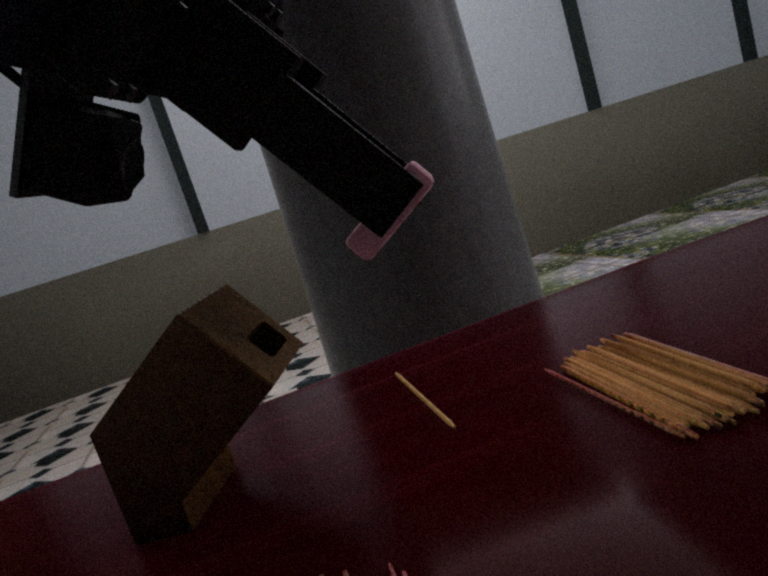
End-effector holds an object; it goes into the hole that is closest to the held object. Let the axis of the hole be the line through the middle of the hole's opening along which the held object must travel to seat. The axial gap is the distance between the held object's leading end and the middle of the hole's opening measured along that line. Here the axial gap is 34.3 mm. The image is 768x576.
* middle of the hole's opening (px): (267, 338)
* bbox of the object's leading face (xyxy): [342, 234, 373, 264]
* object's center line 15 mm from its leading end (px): (395, 203)
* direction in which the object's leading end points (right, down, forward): [-0.63, 0.74, 0.22]
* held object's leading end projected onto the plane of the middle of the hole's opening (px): (281, 347)
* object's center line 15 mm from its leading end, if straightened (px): (394, 202)
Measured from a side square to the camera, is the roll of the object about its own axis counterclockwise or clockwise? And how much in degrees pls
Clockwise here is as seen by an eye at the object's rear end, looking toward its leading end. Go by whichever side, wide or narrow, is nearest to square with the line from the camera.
2° counterclockwise
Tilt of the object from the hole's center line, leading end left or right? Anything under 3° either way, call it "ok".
ok
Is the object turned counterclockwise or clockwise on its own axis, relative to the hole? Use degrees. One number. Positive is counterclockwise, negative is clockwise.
+1
